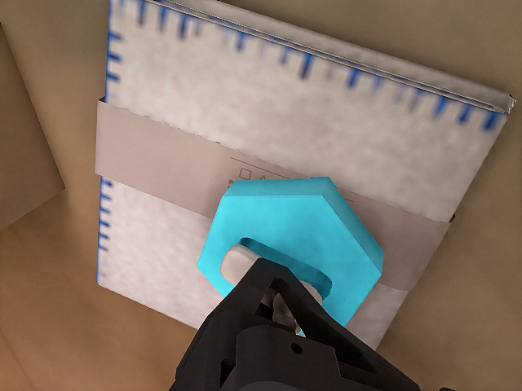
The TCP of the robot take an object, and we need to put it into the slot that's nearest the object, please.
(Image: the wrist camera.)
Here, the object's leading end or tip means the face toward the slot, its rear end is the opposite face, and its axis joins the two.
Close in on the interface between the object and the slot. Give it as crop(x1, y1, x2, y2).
crop(170, 170, 370, 370)
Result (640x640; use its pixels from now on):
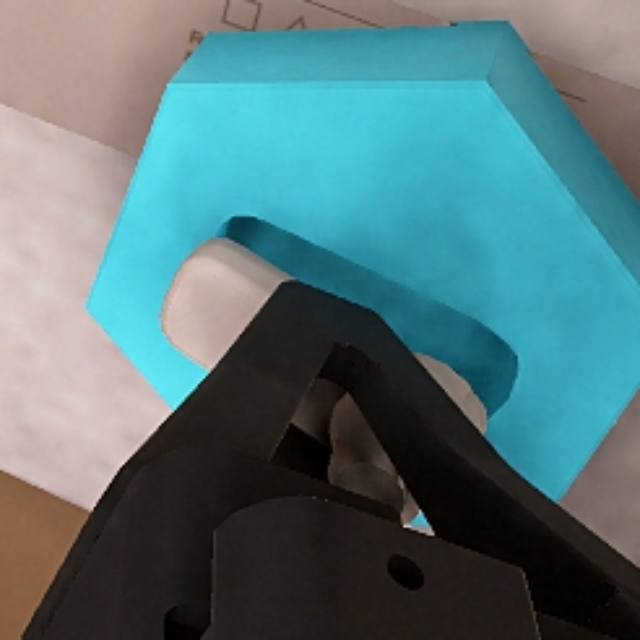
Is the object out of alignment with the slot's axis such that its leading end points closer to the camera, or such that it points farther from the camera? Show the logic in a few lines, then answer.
Leading end at (332, 353)
10 mm back along its center line: (304, 393)
If it were straight, that would be at (312, 400)
The difference has a component of 2.9 px closer to the camera
At about 5.72 px/mm, that's 2.9 / 5.72 = 0.5 mm
Its rear end leans asin(0.5 / 10) = 3° that way, so its leading end points farther from the camera
=> farther
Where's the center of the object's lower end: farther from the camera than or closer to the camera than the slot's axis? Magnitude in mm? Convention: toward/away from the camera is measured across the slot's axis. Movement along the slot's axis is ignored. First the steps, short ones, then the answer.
Leading end at (332, 353), slot at (358, 322)
Gap along the axis ≈ 8.6 mm
Pushed straight in, it lands at (348, 316)
Its miss has a component of 1.6 px closer to the camera
Scale that way ≈ 5.5 px/mm
Offset = 1.6 / 5.5 = 0.3 mm
=> closer, 0.3 mm
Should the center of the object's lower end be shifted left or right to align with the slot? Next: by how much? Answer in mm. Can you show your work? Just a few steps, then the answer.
Leading end at (332, 353), slot at (358, 322)
Gap along the axis ≈ 8.6 mm
Pushed straight in, it lands at (348, 316)
Its miss has a component of 11.5 px left
Scale that way ≈ 7.07 px/mm
Offset = 11.5 / 7.07 = 1.6 mm
=> right, 1.6 mm
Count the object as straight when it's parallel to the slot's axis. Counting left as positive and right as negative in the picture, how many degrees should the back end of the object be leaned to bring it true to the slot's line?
-8°
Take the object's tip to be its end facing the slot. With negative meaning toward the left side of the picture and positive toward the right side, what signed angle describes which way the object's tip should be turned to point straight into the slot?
-8°
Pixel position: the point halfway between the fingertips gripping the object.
(296, 353)
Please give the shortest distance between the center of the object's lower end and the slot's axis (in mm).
1.7 mm
